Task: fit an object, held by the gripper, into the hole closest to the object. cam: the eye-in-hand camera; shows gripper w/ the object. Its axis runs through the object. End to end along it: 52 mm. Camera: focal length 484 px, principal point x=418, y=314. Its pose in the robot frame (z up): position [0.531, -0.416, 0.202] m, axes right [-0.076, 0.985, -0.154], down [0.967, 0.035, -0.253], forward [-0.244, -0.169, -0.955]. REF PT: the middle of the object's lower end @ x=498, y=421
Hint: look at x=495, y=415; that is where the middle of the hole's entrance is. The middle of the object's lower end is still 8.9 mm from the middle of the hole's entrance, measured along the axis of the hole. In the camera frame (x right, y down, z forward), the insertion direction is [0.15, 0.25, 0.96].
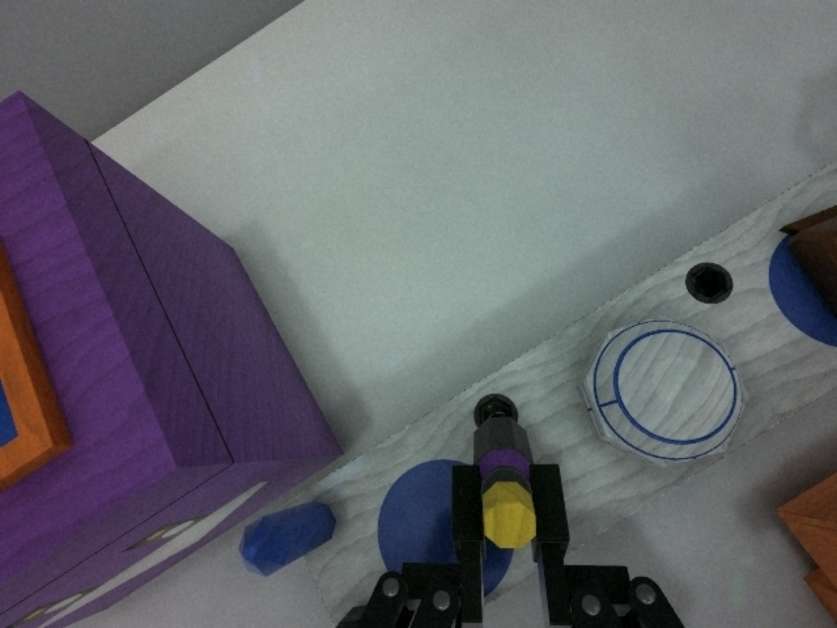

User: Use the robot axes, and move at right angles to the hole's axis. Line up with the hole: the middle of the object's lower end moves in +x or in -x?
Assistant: -x
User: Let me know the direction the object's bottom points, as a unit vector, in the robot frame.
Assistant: [-0.42, -0.06, -0.91]
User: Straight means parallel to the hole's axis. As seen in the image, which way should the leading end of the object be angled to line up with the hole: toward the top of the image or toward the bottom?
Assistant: bottom
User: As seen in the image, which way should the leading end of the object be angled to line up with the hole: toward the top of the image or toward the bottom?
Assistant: bottom
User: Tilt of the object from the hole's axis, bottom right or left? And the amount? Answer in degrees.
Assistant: 1° left
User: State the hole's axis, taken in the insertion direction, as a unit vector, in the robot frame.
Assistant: [0.00, 0.00, -1.00]
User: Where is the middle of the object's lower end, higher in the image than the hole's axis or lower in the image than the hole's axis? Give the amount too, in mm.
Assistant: 2.2 mm lower
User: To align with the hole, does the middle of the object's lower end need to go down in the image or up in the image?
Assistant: up
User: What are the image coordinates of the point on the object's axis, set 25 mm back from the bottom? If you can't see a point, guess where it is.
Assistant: x=502, y=461
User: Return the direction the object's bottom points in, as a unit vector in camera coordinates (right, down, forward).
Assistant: [0.12, -0.18, 0.98]
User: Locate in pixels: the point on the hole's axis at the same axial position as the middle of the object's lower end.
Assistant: x=495, y=413
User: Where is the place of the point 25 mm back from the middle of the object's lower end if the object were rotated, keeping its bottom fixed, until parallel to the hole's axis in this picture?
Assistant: x=498, y=417
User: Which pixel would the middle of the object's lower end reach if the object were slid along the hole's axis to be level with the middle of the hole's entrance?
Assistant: x=498, y=422
